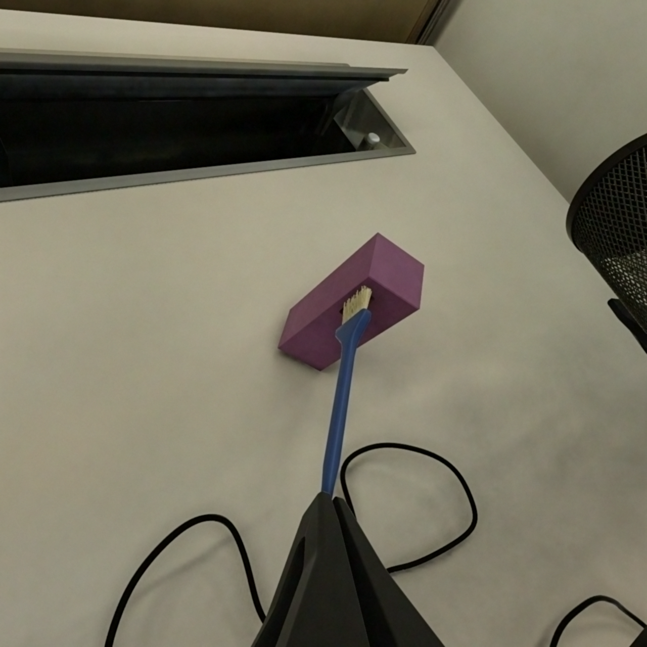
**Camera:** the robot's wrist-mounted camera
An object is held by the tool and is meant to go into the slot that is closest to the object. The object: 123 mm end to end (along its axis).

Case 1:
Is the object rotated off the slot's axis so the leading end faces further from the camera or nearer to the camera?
Further
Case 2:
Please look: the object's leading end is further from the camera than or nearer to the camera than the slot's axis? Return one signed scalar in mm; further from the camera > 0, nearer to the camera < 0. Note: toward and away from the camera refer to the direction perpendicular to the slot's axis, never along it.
-15.5
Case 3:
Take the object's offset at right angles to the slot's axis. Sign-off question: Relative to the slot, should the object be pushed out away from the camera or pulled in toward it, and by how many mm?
Out away from the camera, 15.5 mm
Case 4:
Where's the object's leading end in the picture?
(357, 297)
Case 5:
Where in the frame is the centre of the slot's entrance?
(356, 305)
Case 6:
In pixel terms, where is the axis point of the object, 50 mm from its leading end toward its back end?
(344, 379)
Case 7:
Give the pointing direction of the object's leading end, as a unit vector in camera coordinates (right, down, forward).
[0.16, -0.71, 0.69]
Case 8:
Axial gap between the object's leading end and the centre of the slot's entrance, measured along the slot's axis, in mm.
7.7 mm
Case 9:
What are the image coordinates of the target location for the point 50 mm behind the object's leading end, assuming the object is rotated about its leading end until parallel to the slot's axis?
(337, 385)
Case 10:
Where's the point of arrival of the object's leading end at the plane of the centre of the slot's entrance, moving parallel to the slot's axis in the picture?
(359, 285)
